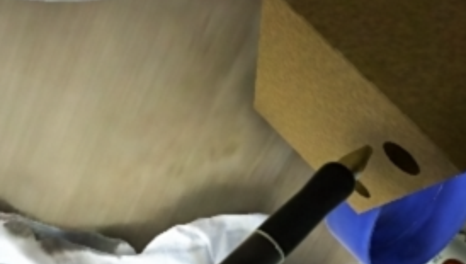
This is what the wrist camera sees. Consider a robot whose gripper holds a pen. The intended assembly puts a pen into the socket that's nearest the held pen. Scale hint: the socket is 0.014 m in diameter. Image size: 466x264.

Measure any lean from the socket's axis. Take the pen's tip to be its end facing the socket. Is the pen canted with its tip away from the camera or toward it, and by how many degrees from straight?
Tip away from the camera, 16°

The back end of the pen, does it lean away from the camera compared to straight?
No

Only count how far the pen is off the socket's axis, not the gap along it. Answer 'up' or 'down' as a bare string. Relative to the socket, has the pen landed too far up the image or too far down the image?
up

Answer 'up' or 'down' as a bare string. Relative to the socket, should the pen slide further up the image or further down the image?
down

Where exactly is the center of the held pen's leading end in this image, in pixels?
(369, 148)

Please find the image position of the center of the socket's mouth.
(400, 158)

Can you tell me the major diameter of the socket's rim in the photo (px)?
47 px

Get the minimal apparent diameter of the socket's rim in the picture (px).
18 px

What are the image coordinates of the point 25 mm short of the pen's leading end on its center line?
(317, 198)

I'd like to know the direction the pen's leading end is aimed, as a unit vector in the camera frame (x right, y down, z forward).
[0.72, -0.61, 0.34]

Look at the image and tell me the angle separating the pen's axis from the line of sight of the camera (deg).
53°

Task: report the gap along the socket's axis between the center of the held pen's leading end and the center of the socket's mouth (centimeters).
0.5 cm

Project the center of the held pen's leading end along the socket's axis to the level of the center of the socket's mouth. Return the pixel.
(381, 137)

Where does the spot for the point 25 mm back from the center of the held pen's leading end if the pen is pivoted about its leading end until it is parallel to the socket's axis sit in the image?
(311, 202)

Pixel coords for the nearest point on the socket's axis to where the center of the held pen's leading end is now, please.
(388, 170)

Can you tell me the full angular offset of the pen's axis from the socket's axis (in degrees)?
16°
